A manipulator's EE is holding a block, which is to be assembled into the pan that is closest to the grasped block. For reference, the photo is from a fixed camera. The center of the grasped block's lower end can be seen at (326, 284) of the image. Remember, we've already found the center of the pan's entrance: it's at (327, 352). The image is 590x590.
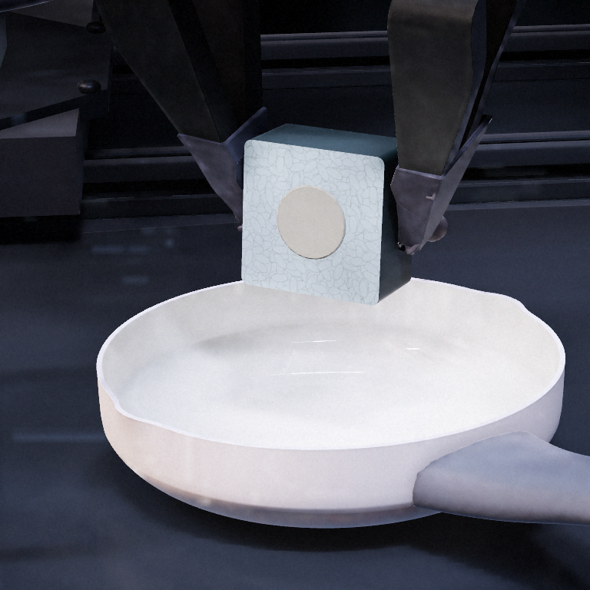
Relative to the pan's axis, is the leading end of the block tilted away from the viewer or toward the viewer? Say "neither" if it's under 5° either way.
neither

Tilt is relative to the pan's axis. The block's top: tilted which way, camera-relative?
Away from the camera.

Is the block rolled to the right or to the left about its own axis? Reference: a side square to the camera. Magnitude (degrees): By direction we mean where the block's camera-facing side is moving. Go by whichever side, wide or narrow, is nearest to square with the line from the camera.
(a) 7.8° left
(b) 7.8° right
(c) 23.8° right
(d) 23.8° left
d

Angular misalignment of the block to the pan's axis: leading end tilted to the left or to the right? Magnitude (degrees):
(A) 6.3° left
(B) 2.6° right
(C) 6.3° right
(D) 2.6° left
D

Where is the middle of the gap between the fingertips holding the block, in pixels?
(331, 238)

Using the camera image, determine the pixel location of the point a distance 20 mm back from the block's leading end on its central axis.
(329, 206)

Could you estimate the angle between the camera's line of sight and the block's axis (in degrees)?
72.8

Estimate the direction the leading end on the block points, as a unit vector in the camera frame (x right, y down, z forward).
[-0.03, 0.95, 0.30]

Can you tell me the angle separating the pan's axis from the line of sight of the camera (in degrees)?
67.8

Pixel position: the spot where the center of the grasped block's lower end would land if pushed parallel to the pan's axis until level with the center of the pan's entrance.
(327, 352)
